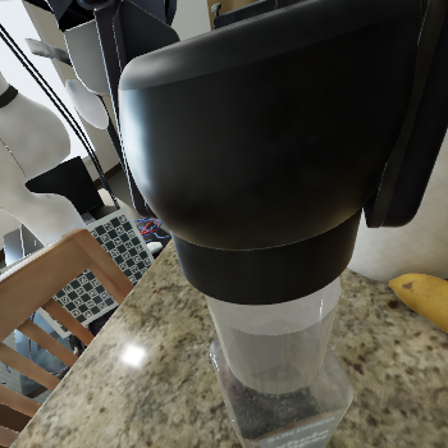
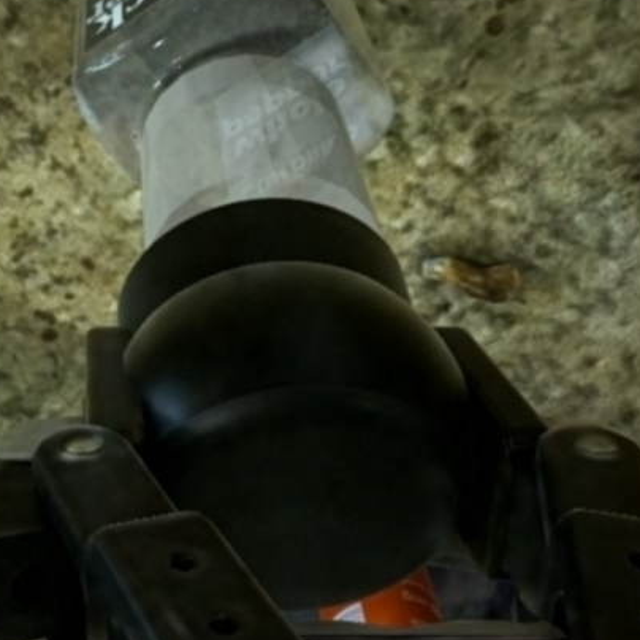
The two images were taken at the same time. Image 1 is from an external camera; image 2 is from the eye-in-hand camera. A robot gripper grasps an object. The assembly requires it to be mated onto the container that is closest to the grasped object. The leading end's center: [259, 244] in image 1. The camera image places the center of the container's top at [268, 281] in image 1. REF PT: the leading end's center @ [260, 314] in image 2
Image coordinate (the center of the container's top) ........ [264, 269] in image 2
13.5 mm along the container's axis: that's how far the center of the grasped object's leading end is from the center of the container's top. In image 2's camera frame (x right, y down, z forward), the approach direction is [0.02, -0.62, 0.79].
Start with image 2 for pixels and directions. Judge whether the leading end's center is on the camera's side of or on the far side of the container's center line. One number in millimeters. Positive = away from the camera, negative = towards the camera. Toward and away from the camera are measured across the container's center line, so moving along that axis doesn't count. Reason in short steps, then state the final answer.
Image 2: leading end at [260, 314], container at [264, 269]
Image 1: leading end at [259, 244], container at [268, 281]
Let g be the gap along the axis, d the offset away from image 2's camera, and s the offset to the right in image 2
s ≈ -2.0 mm
In image 2 it looks 7.2 mm out along the axis: 0.64 g + 0.77 d + 0.01 s = 7.2
In image 1 it looks 11.0 mm out along the axis: 0.72 g - 0.69 d - 0.04 s = 11.0
Solving: g = 13.4 mm, d = -1.8 mm
Answer: -1.8
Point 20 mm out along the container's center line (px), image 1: [265, 227]
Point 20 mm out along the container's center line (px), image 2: [278, 347]
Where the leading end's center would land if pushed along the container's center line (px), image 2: [251, 263]
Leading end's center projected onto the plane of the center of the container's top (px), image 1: [262, 278]
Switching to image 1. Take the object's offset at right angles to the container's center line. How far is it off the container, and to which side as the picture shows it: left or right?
1.9 mm to the left
